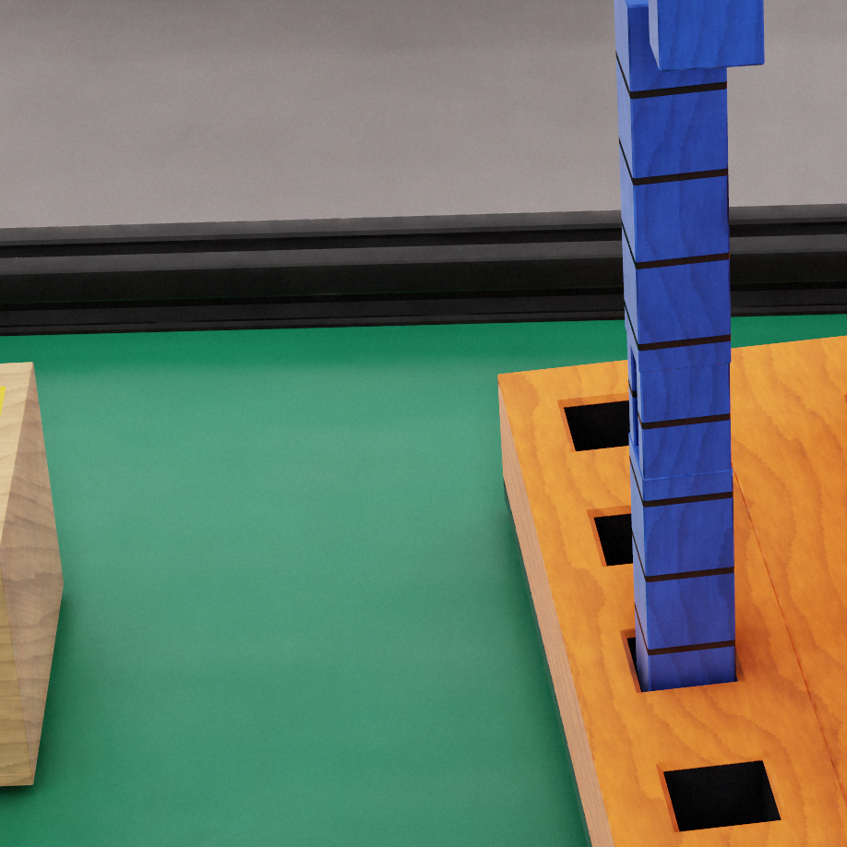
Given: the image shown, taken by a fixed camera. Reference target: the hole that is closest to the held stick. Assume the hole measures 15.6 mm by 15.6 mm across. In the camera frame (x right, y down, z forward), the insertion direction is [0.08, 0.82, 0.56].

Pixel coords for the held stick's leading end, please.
(706, 54)
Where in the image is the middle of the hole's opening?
(721, 790)
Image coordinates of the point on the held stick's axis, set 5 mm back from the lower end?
(705, 18)
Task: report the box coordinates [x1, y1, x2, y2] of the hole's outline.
[659, 752, 785, 830]
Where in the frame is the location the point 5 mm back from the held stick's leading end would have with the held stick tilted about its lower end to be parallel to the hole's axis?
(705, 20)
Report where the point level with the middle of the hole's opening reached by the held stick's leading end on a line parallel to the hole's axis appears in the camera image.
(719, 779)
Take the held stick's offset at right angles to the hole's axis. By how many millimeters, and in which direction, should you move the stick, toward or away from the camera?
2.8 mm toward the camera
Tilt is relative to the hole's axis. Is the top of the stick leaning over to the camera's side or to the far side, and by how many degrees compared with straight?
To the far side, 10 degrees.
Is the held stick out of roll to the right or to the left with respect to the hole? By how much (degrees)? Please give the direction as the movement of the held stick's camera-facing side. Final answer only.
Left, 4°
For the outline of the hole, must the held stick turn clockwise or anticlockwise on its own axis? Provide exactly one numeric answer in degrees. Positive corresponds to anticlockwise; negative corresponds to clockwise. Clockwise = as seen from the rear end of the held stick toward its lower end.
4
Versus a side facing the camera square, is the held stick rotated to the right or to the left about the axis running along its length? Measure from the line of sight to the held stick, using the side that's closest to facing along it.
Right
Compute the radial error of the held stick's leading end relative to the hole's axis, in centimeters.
0.28 cm
